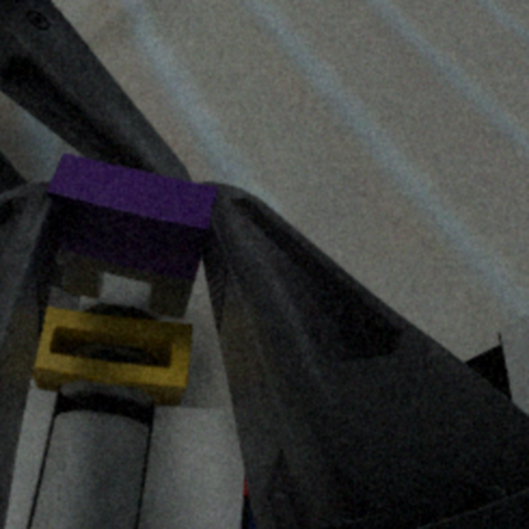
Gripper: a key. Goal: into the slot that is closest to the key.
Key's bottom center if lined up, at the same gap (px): (111, 333)
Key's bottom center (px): (125, 303)
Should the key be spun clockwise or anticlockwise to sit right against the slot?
anticlockwise
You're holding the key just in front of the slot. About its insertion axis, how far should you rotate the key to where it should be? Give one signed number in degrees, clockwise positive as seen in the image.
-8°
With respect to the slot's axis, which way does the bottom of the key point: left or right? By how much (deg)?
Left, 1 deg
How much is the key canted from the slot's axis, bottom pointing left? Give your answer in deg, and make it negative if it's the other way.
1
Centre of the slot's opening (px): (111, 348)
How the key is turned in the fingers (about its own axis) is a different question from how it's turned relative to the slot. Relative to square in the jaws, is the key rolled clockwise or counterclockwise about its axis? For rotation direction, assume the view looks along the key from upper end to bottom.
Clockwise
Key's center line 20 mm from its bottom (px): (128, 259)
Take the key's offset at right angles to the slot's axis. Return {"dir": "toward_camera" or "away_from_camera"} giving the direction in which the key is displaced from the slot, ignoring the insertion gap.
{"dir": "away_from_camera"}
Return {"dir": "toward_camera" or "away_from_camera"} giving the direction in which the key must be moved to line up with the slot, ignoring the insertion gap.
{"dir": "toward_camera"}
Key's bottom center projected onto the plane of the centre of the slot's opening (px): (124, 319)
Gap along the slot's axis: 9.4 mm
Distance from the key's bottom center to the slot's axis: 7.4 mm
